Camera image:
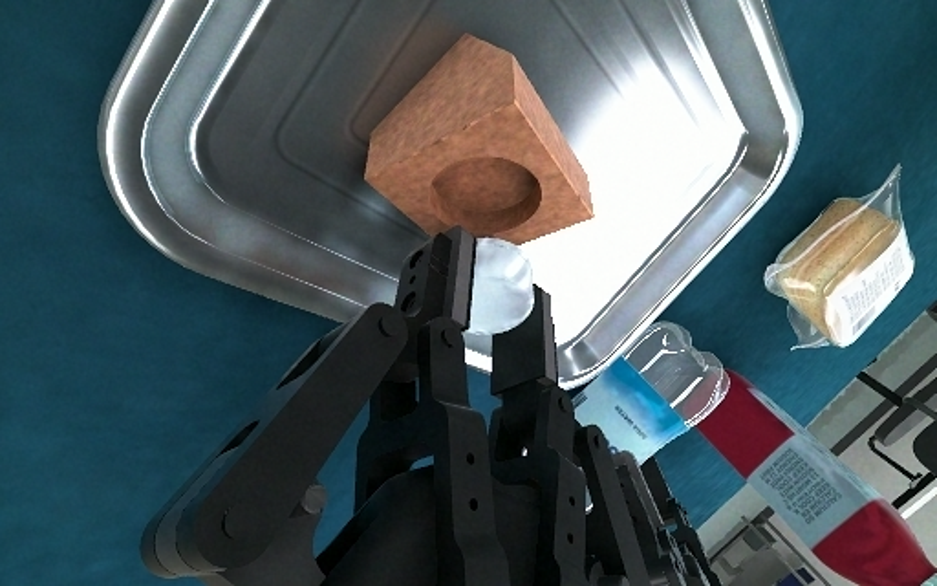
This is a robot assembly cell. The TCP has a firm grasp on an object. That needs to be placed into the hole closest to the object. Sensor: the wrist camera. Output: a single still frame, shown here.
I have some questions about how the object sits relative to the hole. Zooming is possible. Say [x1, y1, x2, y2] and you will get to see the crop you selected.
[360, 110, 610, 360]
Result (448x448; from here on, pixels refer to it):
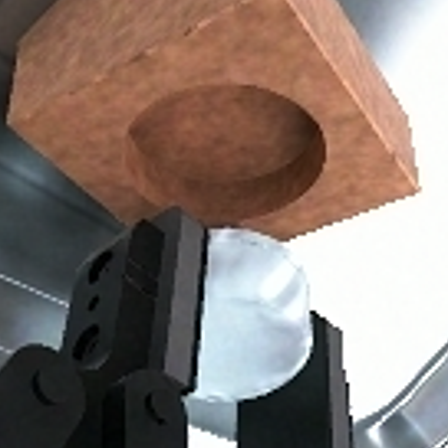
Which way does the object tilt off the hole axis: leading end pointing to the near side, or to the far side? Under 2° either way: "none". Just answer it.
Far side
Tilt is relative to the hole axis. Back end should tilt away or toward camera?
away
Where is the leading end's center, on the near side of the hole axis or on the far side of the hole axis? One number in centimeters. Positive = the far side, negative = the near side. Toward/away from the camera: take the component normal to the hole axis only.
2.1
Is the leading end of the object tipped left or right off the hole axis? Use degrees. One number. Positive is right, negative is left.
-1
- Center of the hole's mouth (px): x=223, y=159
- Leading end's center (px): x=224, y=288
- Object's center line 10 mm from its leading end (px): x=226, y=327
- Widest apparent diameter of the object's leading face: 167 px
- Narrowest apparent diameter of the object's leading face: 115 px
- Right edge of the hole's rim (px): x=326, y=156
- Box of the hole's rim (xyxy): [121, 83, 325, 221]
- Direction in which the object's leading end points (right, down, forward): [0.00, -0.75, 0.66]
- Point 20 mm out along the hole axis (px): x=224, y=248
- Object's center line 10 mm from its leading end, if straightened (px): x=225, y=332
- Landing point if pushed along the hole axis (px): x=224, y=231
